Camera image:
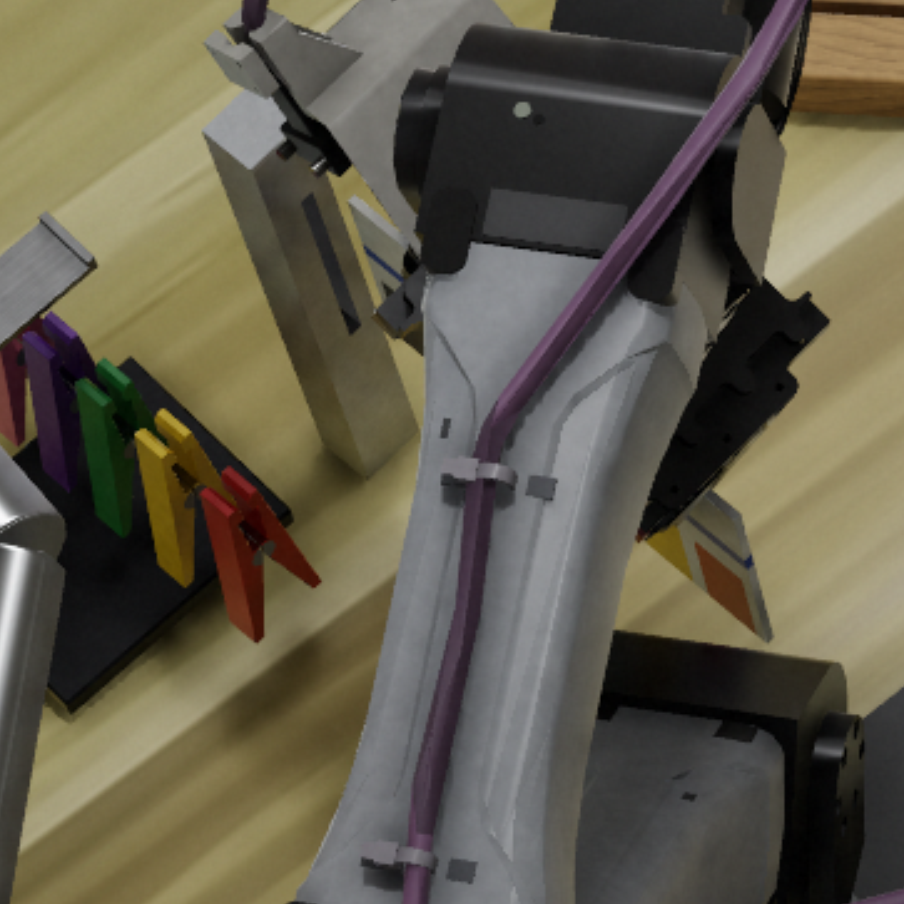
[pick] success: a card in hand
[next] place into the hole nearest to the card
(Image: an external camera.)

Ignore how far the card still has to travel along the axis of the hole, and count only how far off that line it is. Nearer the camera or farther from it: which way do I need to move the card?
Farther from it.
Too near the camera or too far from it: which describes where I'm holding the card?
Too near the camera.
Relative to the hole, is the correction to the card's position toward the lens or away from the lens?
Away from the lens
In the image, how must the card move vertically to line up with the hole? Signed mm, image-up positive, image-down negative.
-7.9 mm
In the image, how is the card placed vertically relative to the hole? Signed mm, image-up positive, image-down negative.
+7.9 mm
